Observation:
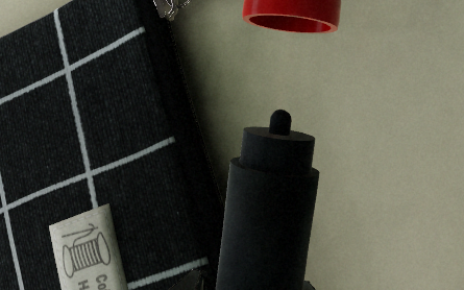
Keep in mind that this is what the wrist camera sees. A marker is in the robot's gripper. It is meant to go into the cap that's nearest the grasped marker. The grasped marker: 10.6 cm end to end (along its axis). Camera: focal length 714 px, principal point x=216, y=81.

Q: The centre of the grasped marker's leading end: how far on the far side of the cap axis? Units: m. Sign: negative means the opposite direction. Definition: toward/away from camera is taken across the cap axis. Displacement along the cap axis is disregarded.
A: 0.007

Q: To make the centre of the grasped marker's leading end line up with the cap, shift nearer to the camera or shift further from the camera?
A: nearer

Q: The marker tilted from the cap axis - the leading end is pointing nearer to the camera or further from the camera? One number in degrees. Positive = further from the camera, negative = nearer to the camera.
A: -10
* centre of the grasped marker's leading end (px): x=282, y=109
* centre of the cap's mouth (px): x=289, y=24
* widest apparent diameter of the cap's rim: 82 px
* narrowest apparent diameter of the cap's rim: 15 px
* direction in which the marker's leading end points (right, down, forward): [0.12, -0.99, -0.09]
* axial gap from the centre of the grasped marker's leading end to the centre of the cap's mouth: 0.017 m
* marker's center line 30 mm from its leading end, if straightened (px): x=264, y=253
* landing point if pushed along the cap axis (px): x=291, y=30
